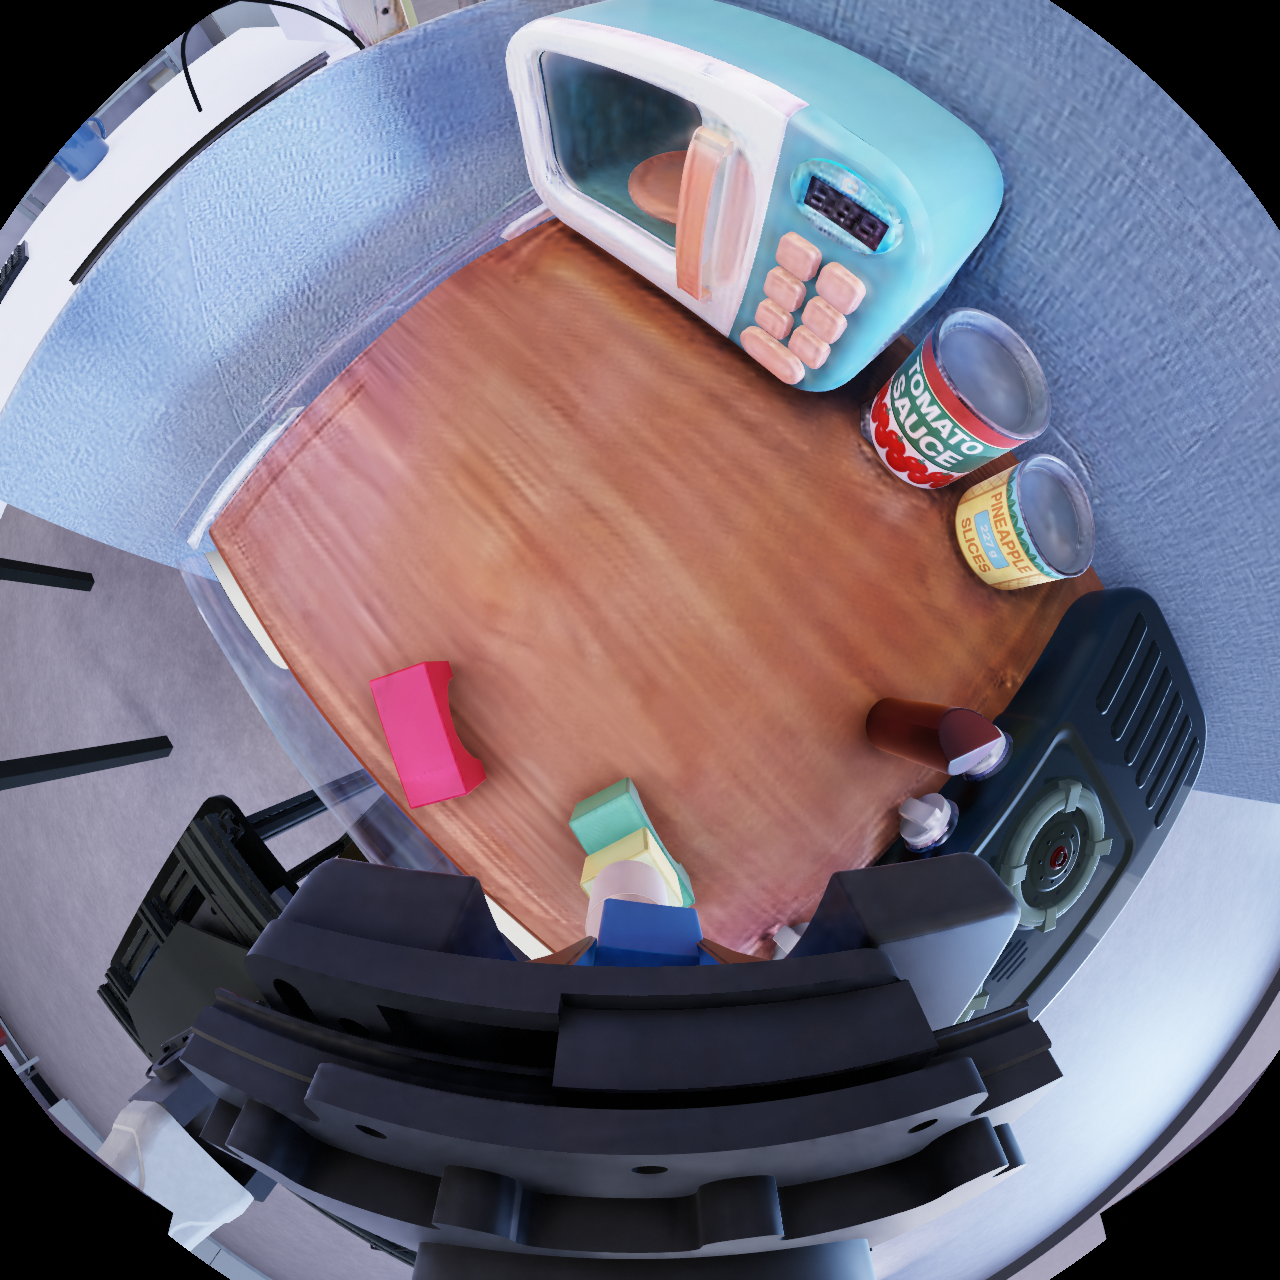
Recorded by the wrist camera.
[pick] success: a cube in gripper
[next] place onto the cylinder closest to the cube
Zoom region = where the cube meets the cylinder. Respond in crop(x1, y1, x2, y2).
crop(560, 850, 760, 1050)
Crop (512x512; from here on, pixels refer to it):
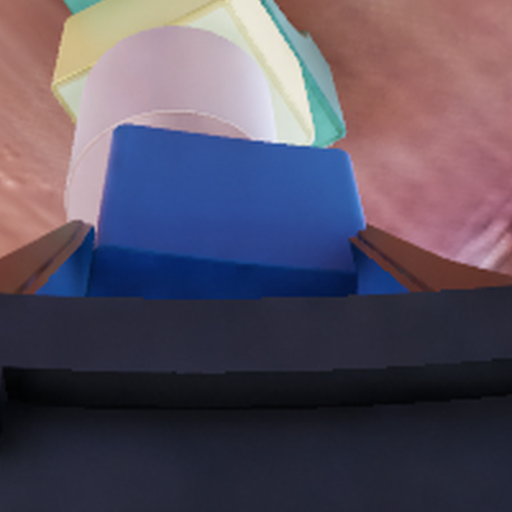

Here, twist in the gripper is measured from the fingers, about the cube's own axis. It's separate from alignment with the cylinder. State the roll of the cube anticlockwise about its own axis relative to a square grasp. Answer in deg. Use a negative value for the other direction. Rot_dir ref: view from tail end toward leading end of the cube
-9

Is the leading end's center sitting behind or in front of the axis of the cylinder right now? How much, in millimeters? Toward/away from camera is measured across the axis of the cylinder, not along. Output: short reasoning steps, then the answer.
Leading end at (215, 233), cylinder at (175, 205)
Gap along the axis ≈ 8.1 mm
Pushed straight on, it lands at (213, 202)
Its miss has a component of 2.6 px toward the viewer
Scale that way ≈ 6.38 px/mm
Offset = 2.6 / 6.38 = 0.4 mm
Final answer: 0.4 mm in front

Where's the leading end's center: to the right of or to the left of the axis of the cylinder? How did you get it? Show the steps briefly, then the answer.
Leading end at (215, 233), cylinder at (175, 205)
Gap along the axis ≈ 8.1 mm
Pushed straight on, it lands at (213, 202)
Its miss has a component of 39.0 px to the right
Scale that way ≈ 7.76 px/mm
Offset = 39.0 / 7.76 = 5.0 mm
Final answer: Right
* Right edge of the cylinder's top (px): (286, 203)
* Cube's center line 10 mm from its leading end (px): (216, 276)
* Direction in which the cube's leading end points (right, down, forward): [-0.01, 0.02, 1.00]
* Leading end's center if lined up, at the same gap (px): (174, 236)
